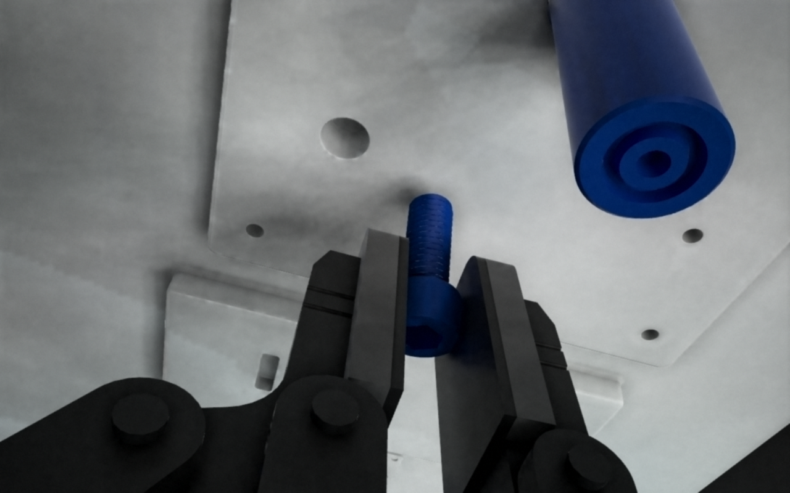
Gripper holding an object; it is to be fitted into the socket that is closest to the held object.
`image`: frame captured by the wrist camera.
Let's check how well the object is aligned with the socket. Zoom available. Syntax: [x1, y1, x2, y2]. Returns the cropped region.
[290, 0, 670, 380]
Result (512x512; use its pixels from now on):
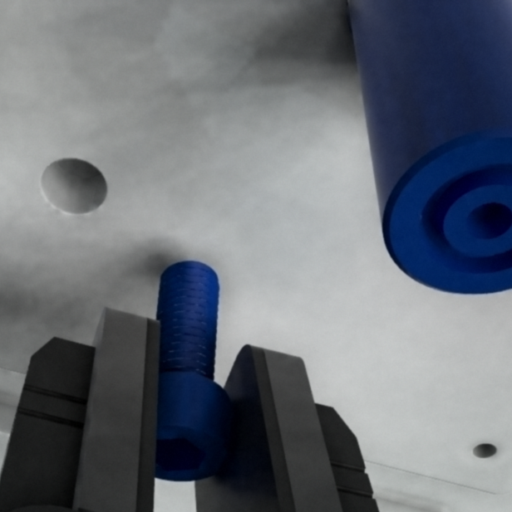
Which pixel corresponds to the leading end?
(190, 281)
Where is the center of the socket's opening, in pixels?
(73, 187)
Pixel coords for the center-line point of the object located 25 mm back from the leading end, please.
(176, 434)
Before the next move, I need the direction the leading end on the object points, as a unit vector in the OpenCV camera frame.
[0.10, -0.77, 0.63]
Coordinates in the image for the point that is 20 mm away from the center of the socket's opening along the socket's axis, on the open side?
(48, 282)
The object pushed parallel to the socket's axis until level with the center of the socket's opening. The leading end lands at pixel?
(192, 255)
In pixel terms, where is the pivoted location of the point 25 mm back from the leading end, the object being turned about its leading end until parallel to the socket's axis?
(177, 418)
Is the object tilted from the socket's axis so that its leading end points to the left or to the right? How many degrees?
Left, 1°
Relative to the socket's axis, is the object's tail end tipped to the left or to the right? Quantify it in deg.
Right, 1°
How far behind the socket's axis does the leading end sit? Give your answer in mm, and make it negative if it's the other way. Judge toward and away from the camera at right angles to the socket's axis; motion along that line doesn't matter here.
+8.0
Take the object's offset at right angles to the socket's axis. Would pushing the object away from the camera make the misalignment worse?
Yes
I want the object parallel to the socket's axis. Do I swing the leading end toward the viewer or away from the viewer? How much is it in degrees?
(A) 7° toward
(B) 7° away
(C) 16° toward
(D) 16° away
B
